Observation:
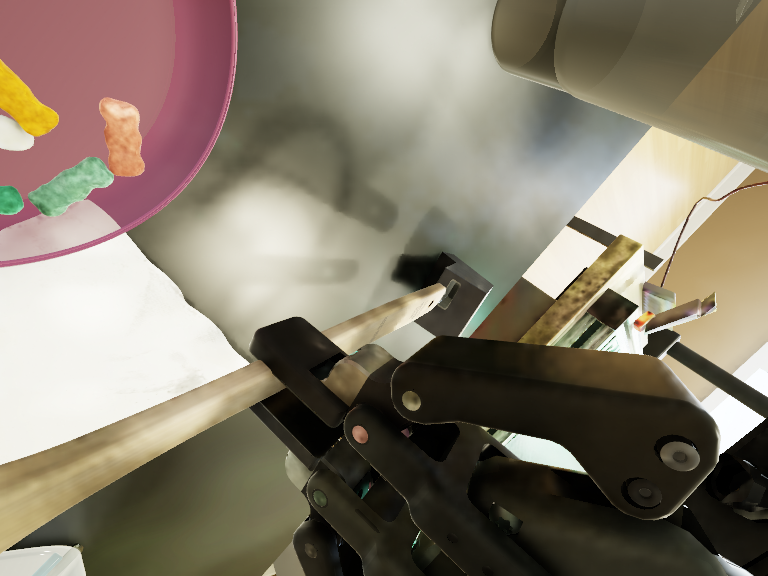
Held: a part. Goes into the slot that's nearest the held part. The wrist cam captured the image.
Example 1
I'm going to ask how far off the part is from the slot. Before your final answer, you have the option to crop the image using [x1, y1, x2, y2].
[390, 230, 490, 330]
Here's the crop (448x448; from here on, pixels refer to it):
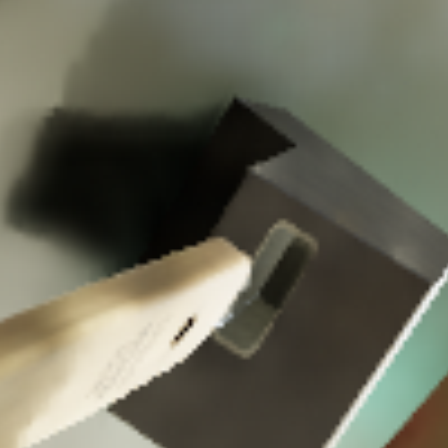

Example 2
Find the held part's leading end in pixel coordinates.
(214, 291)

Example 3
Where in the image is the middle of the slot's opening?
(263, 290)

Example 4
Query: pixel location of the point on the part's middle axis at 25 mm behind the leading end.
(154, 321)

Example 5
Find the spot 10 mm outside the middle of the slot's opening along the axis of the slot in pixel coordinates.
(248, 301)

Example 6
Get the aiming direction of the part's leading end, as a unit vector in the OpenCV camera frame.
[0.47, -0.16, 0.87]

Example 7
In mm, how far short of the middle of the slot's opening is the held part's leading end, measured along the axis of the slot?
21.0 mm

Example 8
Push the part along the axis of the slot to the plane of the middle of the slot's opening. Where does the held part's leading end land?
(248, 267)

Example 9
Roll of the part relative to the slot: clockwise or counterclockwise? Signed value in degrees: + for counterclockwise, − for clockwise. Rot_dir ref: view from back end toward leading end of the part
-3

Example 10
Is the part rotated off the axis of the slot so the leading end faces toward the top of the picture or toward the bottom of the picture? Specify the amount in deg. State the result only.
1° down

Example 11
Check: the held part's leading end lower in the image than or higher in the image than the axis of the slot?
higher

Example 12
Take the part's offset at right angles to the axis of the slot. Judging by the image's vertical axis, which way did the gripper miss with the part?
Up

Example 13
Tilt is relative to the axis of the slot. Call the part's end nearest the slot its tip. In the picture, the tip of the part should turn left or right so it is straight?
left

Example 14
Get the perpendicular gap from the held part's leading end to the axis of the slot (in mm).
4.5
